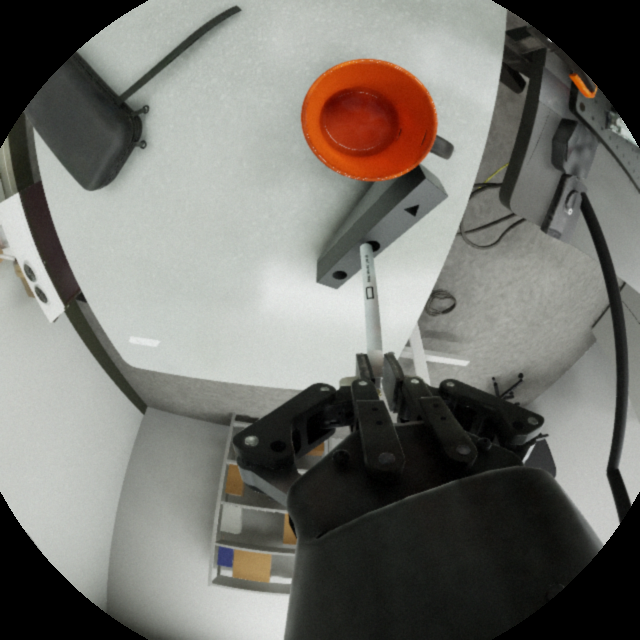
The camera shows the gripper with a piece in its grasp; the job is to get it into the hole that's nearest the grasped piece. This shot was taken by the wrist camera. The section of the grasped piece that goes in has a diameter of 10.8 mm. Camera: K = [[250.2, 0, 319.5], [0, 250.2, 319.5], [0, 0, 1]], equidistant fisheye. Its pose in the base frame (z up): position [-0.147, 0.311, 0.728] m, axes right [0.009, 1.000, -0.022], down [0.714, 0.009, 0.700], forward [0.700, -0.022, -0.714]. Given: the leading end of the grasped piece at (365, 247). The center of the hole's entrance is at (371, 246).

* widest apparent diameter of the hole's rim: 17 px
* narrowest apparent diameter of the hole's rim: 11 px
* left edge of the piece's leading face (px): (359, 247)
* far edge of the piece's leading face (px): (366, 251)
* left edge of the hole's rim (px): (363, 247)
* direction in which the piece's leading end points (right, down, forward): [0.04, -0.87, 0.49]
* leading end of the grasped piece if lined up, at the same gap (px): (372, 250)
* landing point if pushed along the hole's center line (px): (365, 243)
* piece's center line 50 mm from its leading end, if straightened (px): (371, 295)

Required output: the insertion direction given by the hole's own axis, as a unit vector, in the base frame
[-0.34, 0.00, -0.94]

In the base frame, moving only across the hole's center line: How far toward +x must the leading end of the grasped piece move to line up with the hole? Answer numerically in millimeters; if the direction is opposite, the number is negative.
4

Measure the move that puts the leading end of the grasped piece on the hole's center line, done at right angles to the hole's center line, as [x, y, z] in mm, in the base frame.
[4.1, 6.3, -1.5]

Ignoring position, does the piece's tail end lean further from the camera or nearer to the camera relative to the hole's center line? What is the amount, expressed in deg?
nearer, 4°

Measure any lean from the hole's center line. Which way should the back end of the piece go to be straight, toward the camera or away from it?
Away from the camera, by 4°.

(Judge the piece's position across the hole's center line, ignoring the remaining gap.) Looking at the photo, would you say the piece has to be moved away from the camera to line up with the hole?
Yes

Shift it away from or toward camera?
Away
